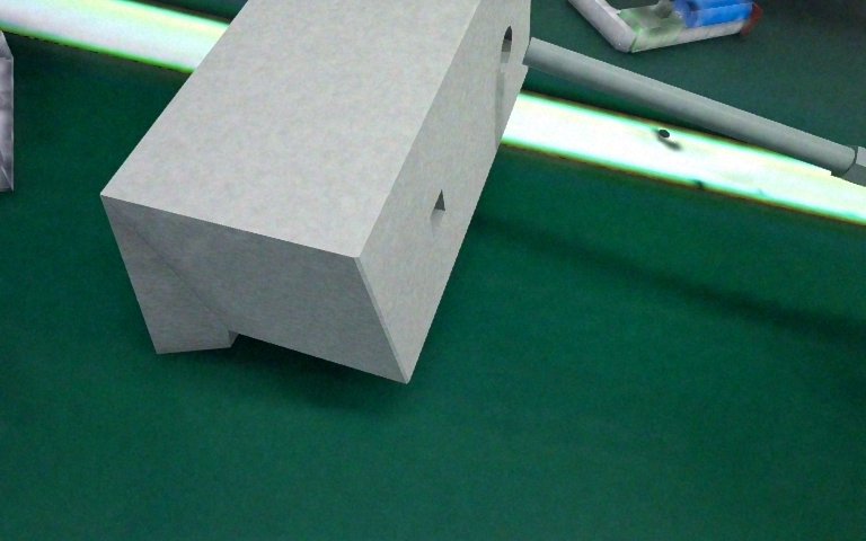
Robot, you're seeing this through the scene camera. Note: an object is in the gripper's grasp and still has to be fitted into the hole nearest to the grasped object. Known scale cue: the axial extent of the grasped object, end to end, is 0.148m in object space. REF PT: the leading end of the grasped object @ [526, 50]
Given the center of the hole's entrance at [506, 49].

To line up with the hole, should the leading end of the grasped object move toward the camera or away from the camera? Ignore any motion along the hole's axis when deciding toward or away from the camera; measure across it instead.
Away
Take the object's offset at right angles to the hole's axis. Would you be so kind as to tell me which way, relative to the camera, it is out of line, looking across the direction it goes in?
Toward the camera
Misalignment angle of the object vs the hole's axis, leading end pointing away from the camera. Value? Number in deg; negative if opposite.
-14
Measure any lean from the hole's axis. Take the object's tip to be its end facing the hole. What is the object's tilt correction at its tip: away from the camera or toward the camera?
The tip needs 14° away from the camera.
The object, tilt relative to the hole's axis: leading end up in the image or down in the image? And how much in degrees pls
Up, 11°
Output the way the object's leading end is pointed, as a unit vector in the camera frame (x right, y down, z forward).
[-0.95, -0.32, -0.03]
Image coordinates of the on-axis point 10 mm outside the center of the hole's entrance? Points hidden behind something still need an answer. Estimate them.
[542, 54]
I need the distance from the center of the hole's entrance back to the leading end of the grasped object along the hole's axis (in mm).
6.9 mm
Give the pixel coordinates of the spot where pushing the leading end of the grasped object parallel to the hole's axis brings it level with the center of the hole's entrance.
[501, 47]
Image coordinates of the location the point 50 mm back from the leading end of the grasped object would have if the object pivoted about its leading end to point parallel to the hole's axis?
[733, 78]
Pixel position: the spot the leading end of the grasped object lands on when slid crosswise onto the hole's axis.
[530, 53]
